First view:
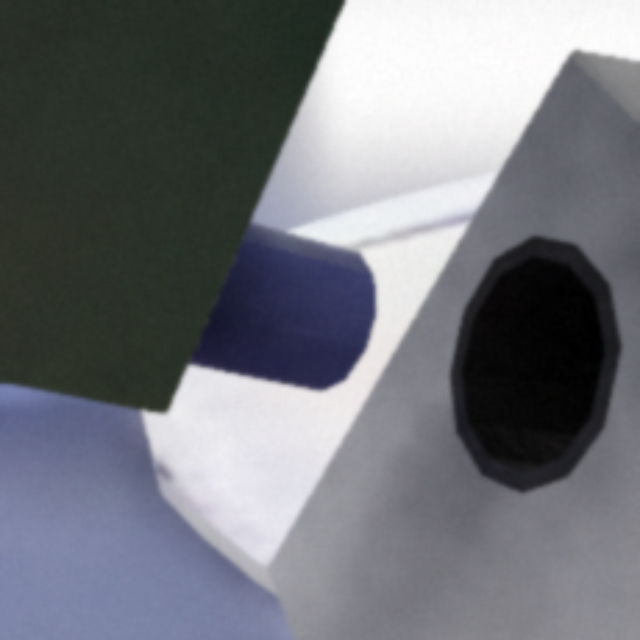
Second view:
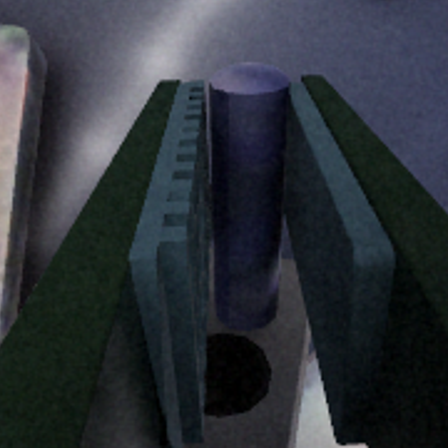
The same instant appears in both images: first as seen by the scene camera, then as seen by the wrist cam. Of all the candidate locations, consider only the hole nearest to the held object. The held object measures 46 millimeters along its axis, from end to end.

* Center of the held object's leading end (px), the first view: (341, 321)
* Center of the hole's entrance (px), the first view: (527, 363)
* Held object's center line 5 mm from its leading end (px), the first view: (288, 309)
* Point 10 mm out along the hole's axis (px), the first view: (416, 347)
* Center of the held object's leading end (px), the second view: (246, 310)
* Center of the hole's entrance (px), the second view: (222, 370)
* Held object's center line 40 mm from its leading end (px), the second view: (247, 111)
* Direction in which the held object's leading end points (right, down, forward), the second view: [0.00, 0.90, 0.43]
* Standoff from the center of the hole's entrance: 14.3 mm
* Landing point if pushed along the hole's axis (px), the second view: (244, 368)
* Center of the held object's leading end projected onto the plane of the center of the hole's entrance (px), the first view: (495, 343)

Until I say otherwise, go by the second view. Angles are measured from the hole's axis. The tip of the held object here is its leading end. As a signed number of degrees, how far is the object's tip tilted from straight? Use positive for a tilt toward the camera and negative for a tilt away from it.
-5°

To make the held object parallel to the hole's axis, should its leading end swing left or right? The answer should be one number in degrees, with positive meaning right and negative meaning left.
-1

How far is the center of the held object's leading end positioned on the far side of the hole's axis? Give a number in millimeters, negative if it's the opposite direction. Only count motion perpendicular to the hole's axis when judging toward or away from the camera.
0.5

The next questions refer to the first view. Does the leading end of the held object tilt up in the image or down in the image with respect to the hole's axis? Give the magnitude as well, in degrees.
Down, 4°
